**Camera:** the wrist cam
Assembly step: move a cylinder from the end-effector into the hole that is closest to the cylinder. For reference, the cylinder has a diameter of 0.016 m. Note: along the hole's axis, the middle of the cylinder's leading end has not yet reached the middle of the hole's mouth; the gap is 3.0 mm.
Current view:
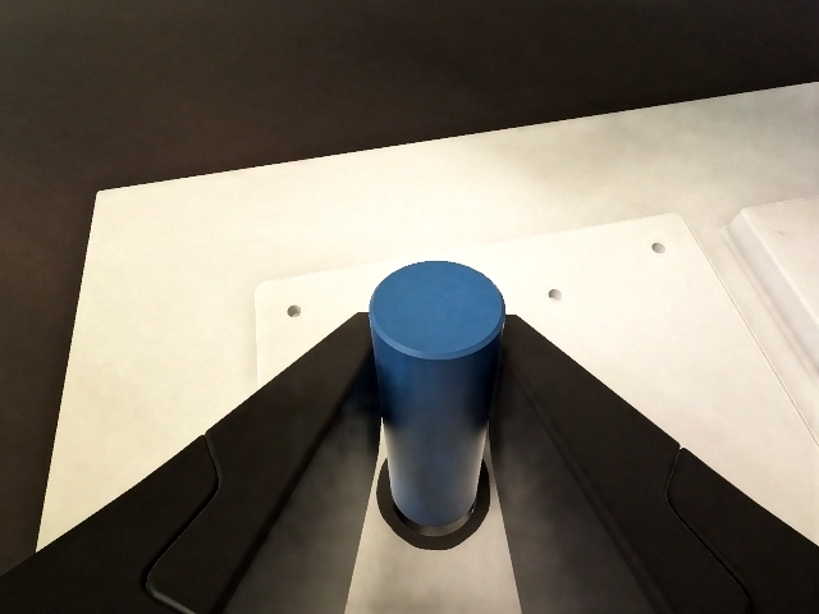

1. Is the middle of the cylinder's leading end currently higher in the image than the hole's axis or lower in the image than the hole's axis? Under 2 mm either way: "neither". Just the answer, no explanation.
neither

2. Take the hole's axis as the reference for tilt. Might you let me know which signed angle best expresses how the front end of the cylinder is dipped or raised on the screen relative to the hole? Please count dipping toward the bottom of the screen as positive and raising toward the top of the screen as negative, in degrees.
+14°

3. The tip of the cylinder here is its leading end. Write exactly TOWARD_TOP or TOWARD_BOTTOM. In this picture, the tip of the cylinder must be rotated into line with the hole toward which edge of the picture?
TOWARD_TOP

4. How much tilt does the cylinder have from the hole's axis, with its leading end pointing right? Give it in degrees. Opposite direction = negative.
0

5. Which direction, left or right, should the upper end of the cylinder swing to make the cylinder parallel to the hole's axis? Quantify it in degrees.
0 deg
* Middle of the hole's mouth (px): [433, 487]
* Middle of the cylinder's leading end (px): [433, 484]
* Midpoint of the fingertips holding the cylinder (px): [426, 343]
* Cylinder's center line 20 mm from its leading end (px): [434, 429]
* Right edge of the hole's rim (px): [478, 487]
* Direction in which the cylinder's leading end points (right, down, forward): [0.03, 0.69, 0.72]
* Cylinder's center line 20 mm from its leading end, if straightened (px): [435, 459]
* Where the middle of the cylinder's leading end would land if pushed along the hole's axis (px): [433, 487]
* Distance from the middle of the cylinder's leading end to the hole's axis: 0 mm
